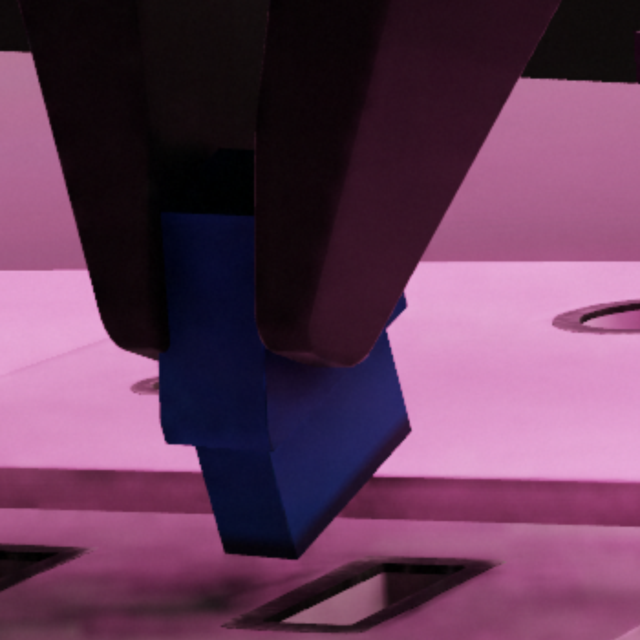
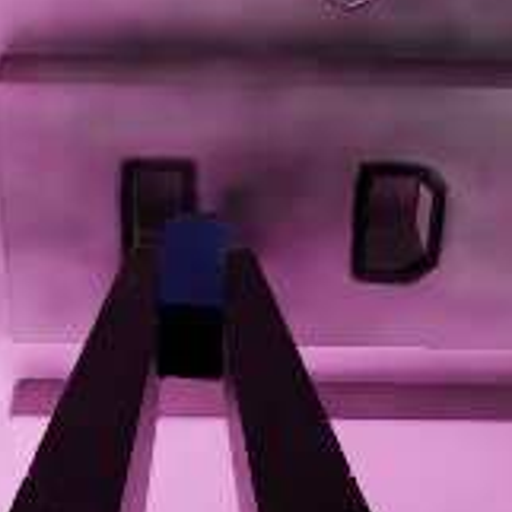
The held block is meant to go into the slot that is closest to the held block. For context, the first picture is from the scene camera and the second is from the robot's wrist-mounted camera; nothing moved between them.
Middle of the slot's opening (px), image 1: (366, 593)
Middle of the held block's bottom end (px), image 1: (319, 491)
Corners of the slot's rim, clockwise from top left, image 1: (258, 621), (381, 562), (470, 566), (351, 625)
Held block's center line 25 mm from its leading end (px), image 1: (242, 200)
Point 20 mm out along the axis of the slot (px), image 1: (345, 328)
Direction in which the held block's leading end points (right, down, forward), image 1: [0.25, 0.85, 0.47]
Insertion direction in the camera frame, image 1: [0.09, 0.98, 0.19]
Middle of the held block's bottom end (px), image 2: (193, 271)
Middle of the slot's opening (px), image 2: (158, 222)
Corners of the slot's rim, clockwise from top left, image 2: (133, 169), (183, 170), (182, 272), (134, 272)
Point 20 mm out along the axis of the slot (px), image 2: (153, 310)
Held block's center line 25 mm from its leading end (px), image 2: (190, 337)
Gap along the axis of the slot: 6.8 mm
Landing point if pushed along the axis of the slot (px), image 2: (193, 243)
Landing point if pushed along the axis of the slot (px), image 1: (326, 579)
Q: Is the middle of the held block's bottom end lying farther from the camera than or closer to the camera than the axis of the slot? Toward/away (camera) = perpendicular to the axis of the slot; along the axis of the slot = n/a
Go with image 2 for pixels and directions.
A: Farther
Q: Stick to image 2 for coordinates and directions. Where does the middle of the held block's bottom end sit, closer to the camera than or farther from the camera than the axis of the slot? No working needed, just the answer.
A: Farther
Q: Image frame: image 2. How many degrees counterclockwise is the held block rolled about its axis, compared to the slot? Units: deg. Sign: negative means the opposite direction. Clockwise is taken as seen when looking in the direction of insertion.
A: -4
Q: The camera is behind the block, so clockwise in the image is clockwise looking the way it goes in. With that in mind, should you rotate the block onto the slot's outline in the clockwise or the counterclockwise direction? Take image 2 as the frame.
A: Rotate it in the counterclockwise direction.
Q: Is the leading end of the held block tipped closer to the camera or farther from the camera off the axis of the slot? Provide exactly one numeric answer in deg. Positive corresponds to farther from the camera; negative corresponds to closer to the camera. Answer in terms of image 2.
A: 20
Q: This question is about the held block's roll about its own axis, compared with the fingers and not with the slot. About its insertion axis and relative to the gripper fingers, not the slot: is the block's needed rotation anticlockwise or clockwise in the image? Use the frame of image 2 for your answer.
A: anticlockwise
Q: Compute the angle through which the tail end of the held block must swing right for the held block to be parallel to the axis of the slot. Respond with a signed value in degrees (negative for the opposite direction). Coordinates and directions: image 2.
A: 1
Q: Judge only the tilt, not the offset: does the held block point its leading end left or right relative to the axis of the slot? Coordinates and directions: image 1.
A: Right
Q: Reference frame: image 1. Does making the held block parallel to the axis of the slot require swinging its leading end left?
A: Yes
